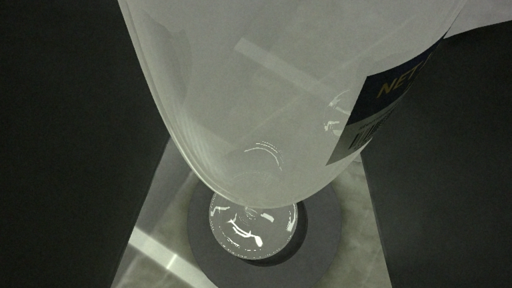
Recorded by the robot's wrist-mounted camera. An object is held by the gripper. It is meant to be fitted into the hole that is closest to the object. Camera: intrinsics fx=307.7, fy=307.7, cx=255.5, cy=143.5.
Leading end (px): [253, 212]
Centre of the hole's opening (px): [264, 220]
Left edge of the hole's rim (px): [220, 220]
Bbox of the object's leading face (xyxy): [209, 170, 297, 259]
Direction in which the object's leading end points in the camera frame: [-0.03, 0.39, 0.92]
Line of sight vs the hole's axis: 5°
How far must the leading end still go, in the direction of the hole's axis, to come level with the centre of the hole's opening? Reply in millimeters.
Unclear when looking along the axis: roughly 4 to 29 mm. A side view would settle it.
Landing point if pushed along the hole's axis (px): [253, 212]
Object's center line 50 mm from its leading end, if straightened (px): [251, 217]
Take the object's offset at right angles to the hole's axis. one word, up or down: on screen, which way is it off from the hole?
up
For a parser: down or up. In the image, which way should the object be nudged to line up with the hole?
down
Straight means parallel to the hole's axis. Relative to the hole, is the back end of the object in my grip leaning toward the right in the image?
Yes
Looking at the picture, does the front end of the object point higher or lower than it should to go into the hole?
lower
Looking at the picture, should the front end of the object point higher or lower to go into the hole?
higher
